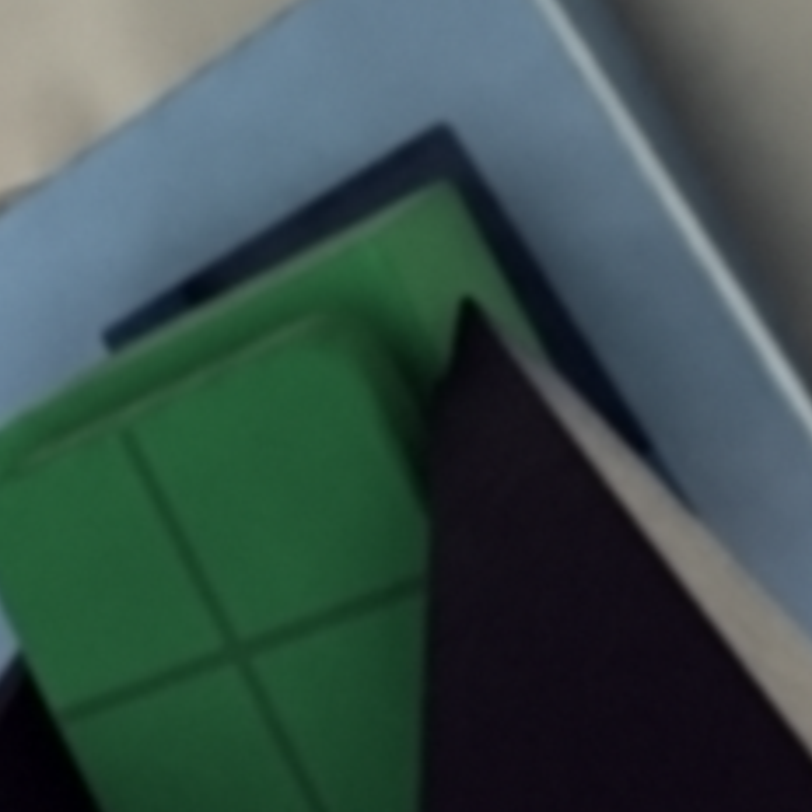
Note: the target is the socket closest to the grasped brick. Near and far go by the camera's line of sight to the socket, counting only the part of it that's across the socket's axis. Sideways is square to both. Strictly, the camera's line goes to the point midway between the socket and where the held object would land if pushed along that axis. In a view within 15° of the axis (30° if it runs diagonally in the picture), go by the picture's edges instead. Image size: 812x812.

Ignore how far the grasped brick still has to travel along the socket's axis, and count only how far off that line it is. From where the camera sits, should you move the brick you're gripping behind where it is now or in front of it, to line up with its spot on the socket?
In front
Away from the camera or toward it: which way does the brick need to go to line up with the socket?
toward
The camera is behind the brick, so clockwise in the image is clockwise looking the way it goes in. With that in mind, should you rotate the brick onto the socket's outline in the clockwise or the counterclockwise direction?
Rotate it in the counterclockwise direction.
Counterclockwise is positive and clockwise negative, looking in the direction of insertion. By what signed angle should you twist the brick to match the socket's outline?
+3°
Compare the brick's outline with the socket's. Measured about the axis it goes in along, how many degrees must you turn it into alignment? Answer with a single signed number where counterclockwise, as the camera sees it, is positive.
+3 degrees
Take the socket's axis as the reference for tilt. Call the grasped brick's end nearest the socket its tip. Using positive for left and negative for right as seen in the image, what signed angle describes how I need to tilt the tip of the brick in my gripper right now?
3°
